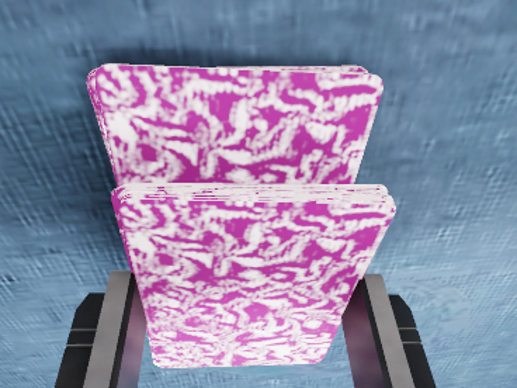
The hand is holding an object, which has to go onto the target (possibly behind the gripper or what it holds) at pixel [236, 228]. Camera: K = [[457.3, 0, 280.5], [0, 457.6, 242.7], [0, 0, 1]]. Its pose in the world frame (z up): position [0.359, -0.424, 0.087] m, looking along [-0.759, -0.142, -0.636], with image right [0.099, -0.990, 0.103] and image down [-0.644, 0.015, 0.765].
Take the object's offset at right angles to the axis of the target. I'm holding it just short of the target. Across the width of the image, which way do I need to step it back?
To the left.
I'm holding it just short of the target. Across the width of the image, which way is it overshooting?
To the right.
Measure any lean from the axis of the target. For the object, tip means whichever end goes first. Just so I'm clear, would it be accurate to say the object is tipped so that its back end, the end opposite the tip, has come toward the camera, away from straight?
No
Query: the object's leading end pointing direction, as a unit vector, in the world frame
[0.06, -0.02, -1.00]
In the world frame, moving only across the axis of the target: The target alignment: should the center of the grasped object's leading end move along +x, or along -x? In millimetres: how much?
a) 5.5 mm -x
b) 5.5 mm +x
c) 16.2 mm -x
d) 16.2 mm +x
d
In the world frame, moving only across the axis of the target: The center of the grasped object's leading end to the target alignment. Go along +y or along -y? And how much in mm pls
+y, 3.6 mm
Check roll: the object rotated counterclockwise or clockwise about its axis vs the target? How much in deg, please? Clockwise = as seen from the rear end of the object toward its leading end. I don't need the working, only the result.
0°
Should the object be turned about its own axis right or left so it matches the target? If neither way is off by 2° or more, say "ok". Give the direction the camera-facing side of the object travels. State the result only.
ok
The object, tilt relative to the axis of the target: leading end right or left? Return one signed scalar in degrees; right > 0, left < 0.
+1
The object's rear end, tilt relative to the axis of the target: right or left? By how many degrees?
Left, 1°
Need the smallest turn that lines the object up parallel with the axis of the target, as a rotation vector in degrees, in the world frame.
[1, 4, 0]
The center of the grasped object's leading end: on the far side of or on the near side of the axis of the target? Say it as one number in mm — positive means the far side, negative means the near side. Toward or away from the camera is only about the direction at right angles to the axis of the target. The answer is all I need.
+16.4
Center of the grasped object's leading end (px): (249, 289)
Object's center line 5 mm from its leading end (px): (249, 305)
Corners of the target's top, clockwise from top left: (86, 65), (384, 77), (315, 313), (146, 320)
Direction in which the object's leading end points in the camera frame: [-0.08, -0.80, 0.59]
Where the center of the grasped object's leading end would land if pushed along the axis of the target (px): (247, 265)
